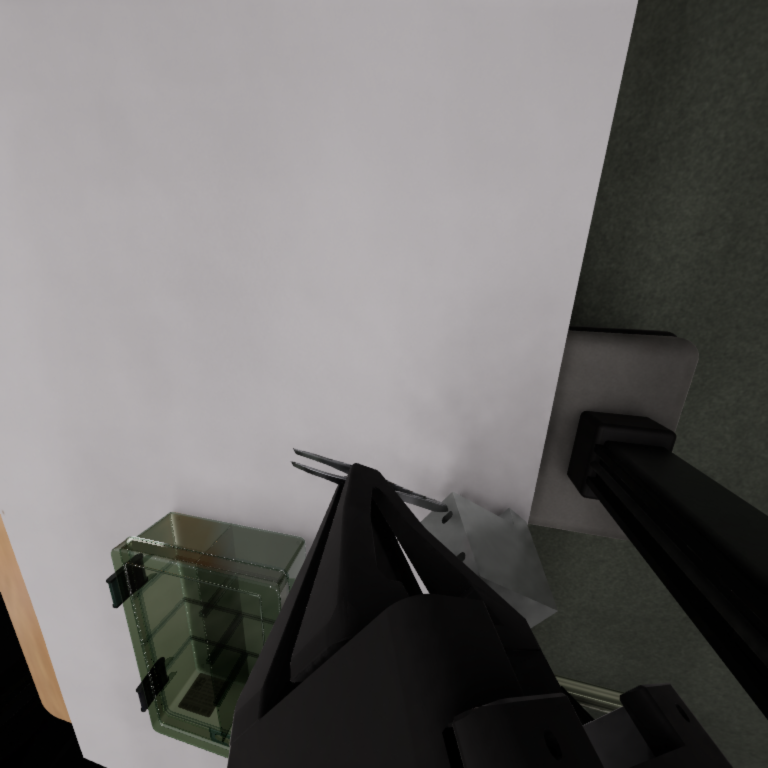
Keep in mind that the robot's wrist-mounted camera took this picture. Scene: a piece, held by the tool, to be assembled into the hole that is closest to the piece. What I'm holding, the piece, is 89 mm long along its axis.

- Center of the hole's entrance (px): (447, 517)
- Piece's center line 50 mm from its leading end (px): (369, 483)
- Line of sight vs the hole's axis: 52°
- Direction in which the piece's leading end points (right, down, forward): [0.80, 0.42, 0.42]
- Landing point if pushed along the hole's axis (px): (448, 510)
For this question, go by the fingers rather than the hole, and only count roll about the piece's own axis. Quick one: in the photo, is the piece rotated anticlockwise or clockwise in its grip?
It's rotated clockwise in its grip.
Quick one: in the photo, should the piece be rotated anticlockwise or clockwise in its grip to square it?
It should be rotated anticlockwise in its grip.
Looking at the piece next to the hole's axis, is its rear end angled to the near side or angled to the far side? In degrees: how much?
Near side, 7°
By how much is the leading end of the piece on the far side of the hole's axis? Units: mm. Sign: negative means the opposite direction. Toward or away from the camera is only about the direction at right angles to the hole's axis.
0.8
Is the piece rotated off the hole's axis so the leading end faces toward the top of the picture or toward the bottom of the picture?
Up
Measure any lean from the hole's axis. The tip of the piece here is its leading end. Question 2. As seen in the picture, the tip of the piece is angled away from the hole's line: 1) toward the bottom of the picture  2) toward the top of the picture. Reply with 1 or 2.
2
